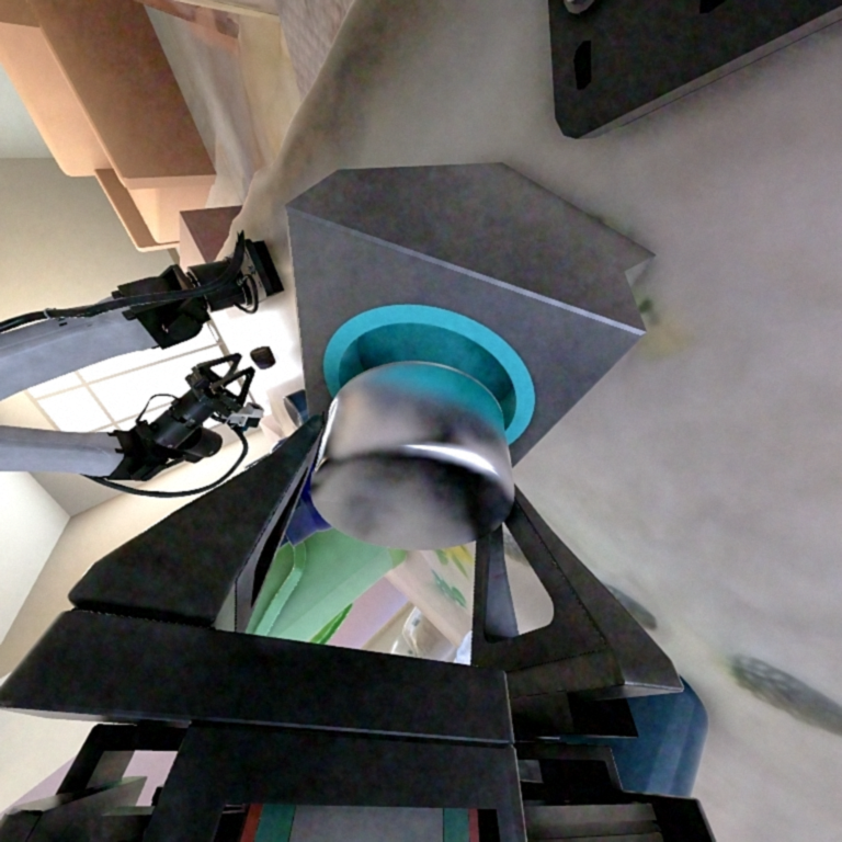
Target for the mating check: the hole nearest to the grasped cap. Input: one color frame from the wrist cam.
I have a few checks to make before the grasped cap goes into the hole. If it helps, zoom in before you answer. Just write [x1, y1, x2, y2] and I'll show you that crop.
[310, 250, 610, 550]
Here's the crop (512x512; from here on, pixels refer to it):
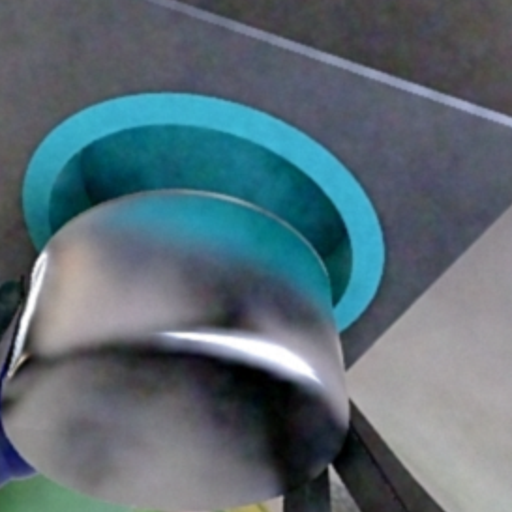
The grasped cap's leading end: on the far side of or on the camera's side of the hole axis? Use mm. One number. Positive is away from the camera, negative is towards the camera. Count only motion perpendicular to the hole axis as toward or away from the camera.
8.0
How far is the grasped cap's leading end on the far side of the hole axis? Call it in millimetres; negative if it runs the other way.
8.0
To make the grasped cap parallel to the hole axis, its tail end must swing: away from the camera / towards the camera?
Away
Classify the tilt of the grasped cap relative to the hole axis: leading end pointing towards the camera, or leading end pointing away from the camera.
Away
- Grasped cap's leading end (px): (181, 307)
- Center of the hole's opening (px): (194, 258)
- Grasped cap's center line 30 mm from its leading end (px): (175, 414)
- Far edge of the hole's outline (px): (170, 336)
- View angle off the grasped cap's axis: 47 deg
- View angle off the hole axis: 49 deg
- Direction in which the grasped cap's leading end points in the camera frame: [0.03, -0.70, 0.71]
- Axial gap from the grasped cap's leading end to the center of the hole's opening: 9.5 mm
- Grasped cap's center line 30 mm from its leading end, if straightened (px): (147, 419)
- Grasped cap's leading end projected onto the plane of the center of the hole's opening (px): (190, 278)
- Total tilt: 13 deg
